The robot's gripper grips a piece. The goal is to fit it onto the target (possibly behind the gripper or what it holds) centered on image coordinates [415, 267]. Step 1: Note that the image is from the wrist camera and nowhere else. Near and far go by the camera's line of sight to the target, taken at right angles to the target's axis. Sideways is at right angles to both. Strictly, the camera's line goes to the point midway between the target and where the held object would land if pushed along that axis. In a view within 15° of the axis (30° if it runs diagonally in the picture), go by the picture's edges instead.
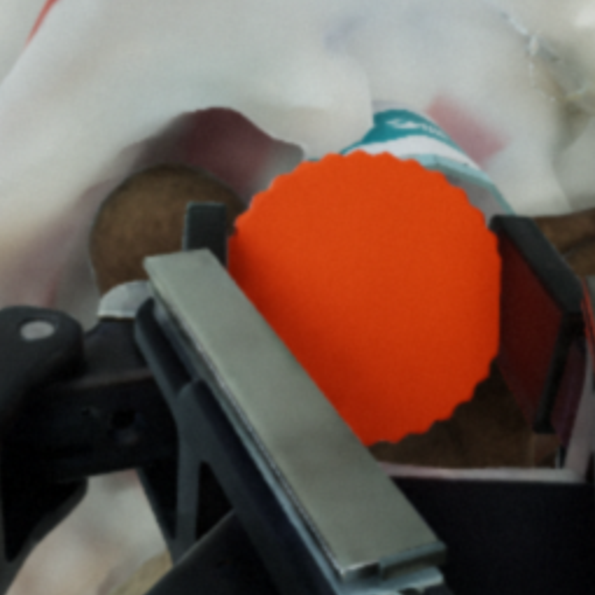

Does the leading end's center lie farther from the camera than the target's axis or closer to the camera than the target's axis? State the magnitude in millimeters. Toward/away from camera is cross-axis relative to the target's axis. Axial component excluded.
closer, 10.5 mm
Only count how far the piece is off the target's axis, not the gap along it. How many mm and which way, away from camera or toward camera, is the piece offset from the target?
10.5 mm toward the camera.
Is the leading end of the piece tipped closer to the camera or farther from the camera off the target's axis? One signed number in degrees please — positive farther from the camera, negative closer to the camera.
26
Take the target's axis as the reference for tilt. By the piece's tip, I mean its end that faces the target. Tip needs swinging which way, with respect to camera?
Toward the camera.
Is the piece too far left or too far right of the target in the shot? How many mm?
Left, 12.3 mm
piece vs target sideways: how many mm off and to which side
12.3 mm, left
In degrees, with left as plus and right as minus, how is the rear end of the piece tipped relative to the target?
-11°
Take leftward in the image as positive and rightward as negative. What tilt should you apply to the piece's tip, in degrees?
-11°
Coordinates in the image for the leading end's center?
(356, 295)
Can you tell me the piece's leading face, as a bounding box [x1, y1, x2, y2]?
[215, 154, 496, 437]
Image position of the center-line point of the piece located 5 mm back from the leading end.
(361, 296)
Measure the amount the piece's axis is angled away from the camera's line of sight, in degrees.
10°
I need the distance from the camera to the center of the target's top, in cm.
19.3 cm
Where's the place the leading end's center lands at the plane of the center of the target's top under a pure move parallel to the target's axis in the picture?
(342, 244)
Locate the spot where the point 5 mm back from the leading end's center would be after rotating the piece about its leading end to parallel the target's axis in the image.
(360, 310)
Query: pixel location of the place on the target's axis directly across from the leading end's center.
(436, 320)
